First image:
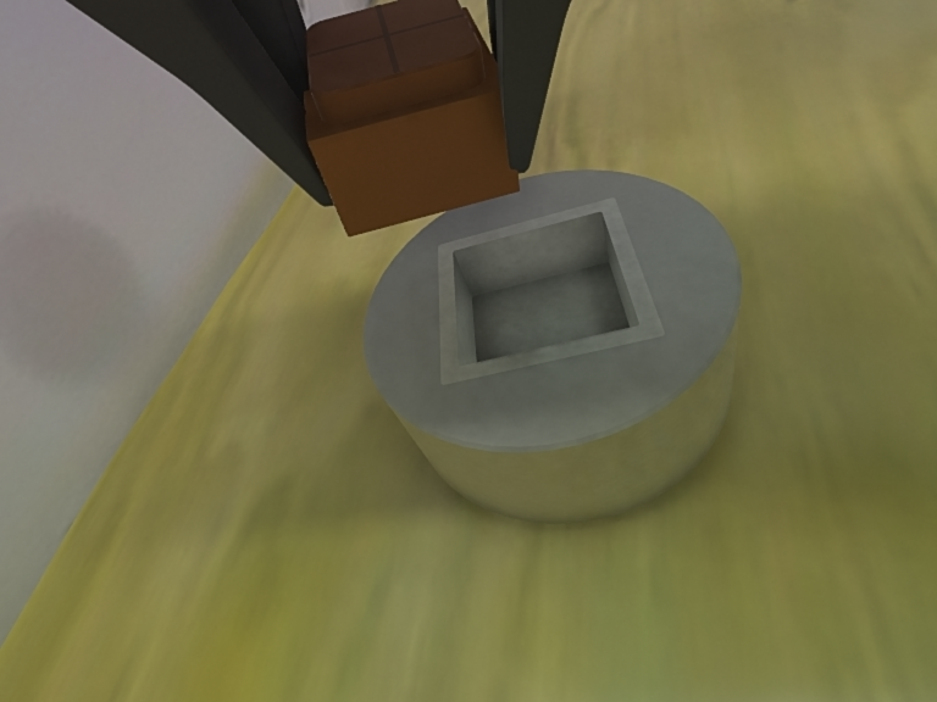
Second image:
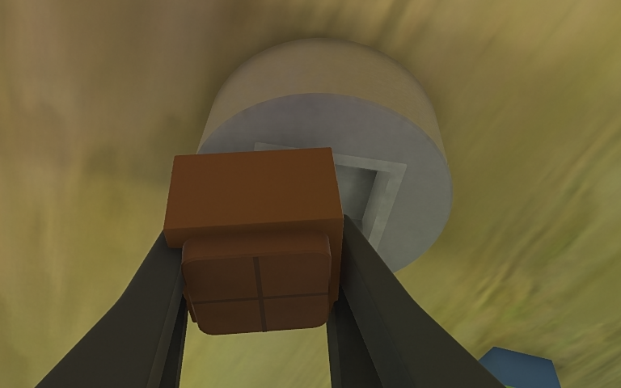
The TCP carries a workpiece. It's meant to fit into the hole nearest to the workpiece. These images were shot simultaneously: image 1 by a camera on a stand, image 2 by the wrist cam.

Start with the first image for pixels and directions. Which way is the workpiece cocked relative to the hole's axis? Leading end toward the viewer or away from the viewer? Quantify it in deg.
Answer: Away, 4°
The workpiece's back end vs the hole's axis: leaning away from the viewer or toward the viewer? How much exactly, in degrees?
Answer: Toward, 4°
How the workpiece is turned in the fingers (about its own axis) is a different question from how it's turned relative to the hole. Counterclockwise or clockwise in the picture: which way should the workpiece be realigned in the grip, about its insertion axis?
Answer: clockwise
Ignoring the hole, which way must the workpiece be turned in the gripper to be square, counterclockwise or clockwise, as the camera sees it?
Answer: It must be turned clockwise in the gripper.
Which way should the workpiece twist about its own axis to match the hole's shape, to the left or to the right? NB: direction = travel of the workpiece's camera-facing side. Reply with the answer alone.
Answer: Left
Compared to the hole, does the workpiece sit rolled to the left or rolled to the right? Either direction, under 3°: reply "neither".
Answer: Right
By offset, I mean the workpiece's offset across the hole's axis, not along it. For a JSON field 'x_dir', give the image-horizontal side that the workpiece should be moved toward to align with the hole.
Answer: right
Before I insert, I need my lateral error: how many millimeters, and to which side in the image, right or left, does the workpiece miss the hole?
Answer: 13 mm, left
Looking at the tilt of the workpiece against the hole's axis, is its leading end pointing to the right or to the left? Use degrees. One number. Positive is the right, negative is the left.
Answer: -7
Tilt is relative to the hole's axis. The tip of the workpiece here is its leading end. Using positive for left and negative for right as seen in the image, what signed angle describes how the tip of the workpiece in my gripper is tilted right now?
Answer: 7°
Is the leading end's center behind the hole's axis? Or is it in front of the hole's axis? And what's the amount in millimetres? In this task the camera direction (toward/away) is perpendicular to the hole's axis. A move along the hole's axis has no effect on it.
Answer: Behind, 20 mm
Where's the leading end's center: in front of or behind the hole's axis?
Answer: Behind
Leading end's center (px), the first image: (420, 164)
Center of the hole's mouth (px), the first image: (534, 283)
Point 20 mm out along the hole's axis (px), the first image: (511, 201)
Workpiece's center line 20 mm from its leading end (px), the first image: (393, 62)
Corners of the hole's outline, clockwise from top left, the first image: (452, 251), (601, 211), (640, 325), (458, 366)
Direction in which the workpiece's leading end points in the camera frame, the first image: [0.16, 0.60, 0.79]
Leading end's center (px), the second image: (259, 204)
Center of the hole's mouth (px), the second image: (319, 208)
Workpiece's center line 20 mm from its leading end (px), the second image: (260, 279)
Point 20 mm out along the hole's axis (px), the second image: (317, 263)
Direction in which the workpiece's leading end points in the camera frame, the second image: [-0.08, -0.72, 0.69]
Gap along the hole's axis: 21 mm
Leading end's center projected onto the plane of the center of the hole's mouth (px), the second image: (268, 148)
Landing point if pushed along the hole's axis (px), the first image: (453, 245)
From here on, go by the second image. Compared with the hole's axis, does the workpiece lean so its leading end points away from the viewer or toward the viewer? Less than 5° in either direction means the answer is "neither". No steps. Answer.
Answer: neither
